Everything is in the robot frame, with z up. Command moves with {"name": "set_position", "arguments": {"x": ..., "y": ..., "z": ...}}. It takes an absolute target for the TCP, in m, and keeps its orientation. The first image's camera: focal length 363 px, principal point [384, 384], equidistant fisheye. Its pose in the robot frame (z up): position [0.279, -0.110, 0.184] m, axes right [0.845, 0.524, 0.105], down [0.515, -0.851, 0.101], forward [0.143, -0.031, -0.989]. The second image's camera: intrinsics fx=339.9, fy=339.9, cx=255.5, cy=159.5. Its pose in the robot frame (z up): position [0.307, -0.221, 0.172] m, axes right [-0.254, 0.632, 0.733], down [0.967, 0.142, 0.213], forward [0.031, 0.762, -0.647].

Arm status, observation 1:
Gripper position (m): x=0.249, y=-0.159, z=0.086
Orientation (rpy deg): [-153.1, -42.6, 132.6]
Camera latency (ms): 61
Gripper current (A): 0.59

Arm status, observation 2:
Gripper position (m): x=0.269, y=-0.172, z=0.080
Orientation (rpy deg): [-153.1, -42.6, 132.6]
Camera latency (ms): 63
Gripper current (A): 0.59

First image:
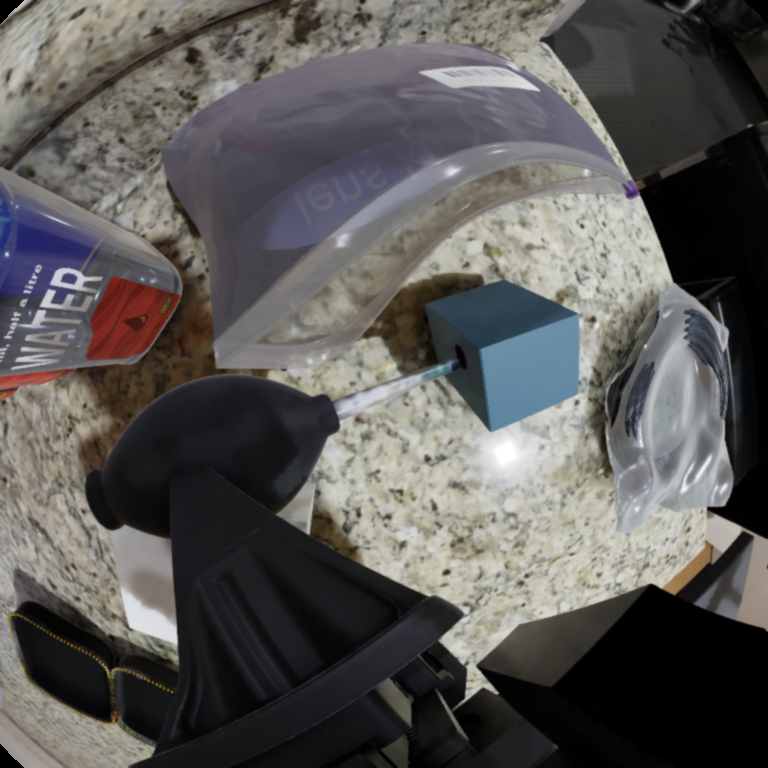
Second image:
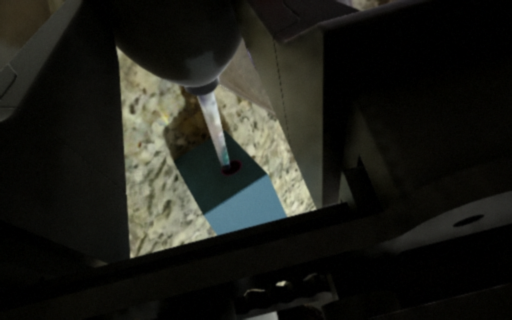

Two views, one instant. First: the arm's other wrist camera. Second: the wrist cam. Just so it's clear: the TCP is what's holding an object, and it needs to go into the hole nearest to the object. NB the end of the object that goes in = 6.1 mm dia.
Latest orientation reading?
[-153.1, -42.6, 132.6]
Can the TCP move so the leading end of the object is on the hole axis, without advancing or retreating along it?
{"name": "set_position", "arguments": {"x": 0.267, "y": -0.171, "z": 0.082}}
